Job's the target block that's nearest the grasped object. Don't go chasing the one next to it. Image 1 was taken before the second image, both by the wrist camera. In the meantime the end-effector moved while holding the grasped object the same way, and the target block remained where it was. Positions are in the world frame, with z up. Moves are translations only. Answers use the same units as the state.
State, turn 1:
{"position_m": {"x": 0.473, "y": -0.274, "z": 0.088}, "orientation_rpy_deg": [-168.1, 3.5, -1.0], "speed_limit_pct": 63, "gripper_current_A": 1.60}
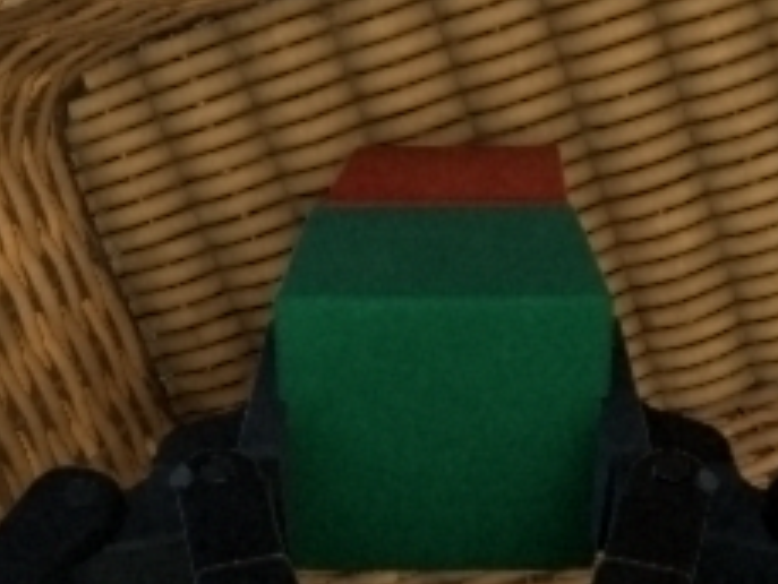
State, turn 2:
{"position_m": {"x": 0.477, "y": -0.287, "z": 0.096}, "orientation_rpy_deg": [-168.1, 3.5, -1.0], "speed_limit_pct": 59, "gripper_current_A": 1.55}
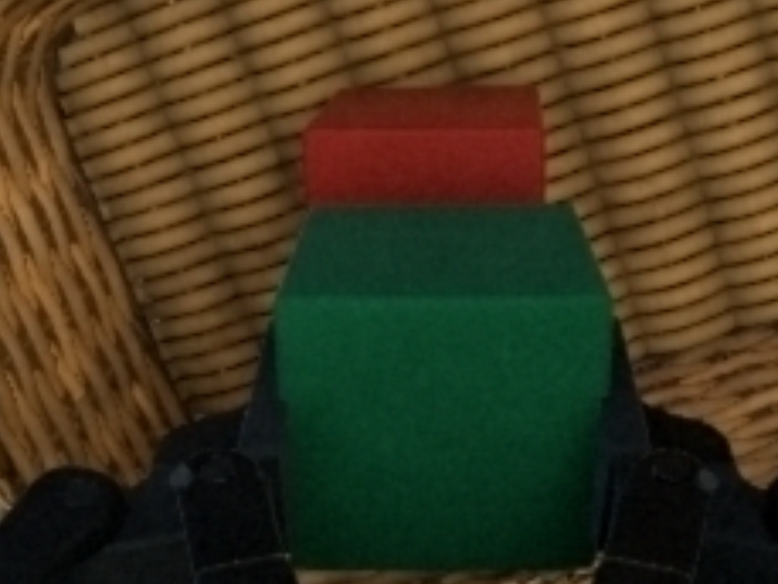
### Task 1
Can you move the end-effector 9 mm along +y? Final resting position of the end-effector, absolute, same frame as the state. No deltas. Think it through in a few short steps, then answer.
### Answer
Now at {"x": 0.477, "y": -0.287, "z": 0.096}
Move by {"x": 0.000, "y": 0.009, "z": 0.000}
x: 0.477 + 0.000 = 0.477
y: -0.287 + 0.009 = -0.278
z: 0.096 + 0.000 = 0.096
So: {"x": 0.477, "y": -0.278, "z": 0.096}

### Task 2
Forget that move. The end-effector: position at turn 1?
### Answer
{"x": 0.473, "y": -0.274, "z": 0.088}

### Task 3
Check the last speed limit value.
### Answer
59%
